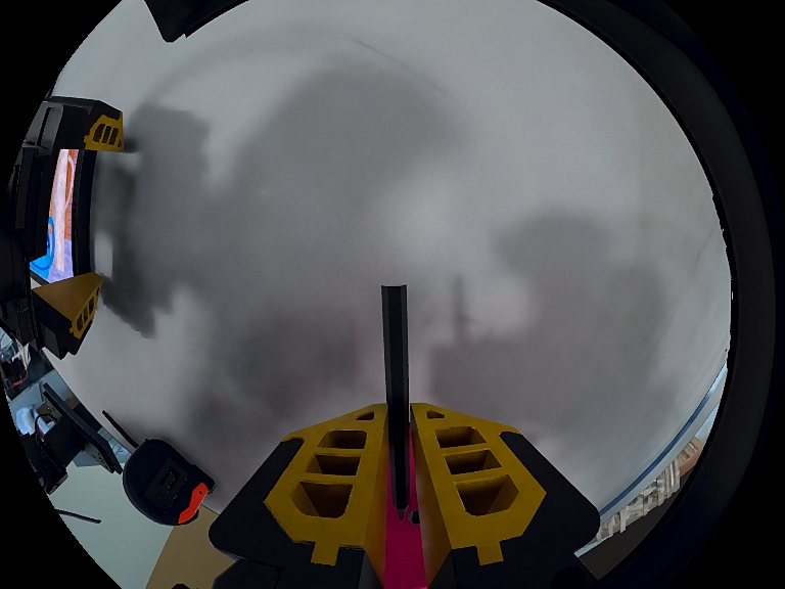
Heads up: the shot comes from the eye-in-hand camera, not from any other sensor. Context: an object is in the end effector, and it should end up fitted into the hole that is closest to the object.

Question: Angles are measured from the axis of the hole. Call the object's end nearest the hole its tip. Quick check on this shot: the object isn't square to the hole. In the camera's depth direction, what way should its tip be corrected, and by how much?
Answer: Away from the camera, 9°
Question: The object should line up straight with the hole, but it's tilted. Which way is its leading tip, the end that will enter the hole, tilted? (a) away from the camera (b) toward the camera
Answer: b
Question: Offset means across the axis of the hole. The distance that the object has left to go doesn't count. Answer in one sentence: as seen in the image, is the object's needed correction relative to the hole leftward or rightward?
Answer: Its needed correction is rightward.
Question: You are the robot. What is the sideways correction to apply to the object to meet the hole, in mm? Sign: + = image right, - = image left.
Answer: +7.5 mm
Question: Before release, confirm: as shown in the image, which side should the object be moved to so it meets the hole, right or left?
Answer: Right
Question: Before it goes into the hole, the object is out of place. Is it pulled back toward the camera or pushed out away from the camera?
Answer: Pulled back
